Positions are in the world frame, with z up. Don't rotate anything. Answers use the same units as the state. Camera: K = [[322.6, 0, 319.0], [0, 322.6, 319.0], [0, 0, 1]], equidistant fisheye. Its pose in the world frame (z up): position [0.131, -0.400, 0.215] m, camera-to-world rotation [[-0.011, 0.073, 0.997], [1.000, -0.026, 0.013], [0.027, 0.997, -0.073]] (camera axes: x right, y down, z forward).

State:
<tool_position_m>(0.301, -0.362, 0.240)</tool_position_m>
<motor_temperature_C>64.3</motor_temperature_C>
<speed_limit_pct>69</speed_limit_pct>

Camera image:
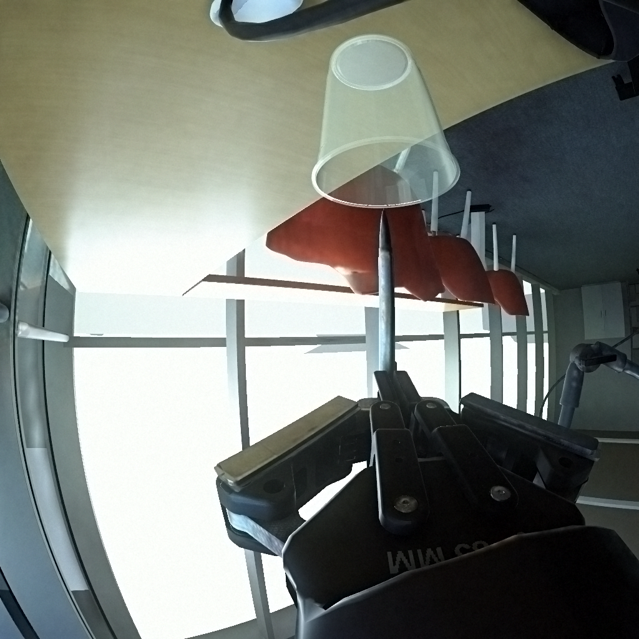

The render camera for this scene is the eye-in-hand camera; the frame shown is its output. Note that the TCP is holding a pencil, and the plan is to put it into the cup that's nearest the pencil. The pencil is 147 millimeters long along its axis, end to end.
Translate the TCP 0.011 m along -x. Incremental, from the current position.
(-0.011, 0.000, 0.000)
